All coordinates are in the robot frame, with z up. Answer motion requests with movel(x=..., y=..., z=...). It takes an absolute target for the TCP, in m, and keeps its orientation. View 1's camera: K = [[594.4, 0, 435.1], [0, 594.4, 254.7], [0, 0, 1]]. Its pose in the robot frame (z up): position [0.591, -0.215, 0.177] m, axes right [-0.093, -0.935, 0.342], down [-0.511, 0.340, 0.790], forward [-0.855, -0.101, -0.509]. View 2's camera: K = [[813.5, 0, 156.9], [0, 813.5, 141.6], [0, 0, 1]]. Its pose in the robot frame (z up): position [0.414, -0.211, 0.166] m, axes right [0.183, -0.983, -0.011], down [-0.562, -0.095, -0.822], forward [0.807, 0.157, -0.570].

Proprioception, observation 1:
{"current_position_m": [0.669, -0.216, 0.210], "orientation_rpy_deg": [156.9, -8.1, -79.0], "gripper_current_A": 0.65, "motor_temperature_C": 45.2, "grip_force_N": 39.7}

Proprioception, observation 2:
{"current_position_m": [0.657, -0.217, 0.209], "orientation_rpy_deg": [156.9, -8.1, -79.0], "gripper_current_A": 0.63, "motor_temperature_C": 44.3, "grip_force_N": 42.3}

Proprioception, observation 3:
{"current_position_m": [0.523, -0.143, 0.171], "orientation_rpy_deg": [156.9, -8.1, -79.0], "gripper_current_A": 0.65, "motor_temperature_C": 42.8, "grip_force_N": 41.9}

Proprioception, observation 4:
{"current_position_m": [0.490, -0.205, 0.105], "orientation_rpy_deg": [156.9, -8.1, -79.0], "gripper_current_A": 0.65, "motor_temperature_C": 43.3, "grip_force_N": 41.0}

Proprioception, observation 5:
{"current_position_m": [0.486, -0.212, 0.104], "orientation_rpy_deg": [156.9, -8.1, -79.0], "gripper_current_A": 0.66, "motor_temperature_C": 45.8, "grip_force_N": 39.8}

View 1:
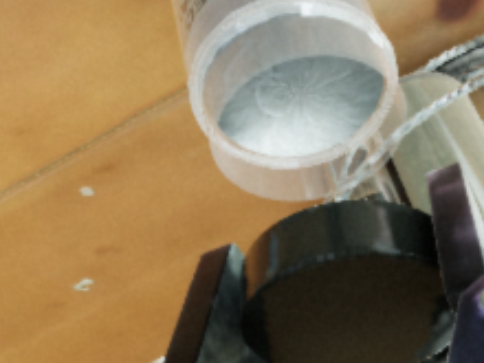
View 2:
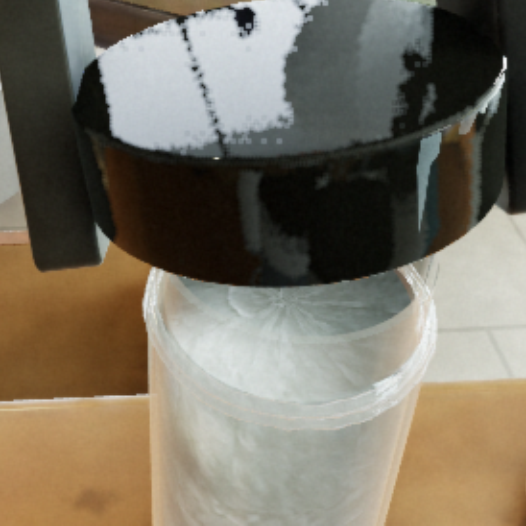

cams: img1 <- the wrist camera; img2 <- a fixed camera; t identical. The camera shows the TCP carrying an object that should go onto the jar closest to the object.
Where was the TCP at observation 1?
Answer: [0.669, -0.216, 0.210]
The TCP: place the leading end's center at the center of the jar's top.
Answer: movel(x=0.503, y=-0.214, z=0.080)
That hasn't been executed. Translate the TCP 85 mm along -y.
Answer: movel(x=0.486, y=-0.297, z=0.104)
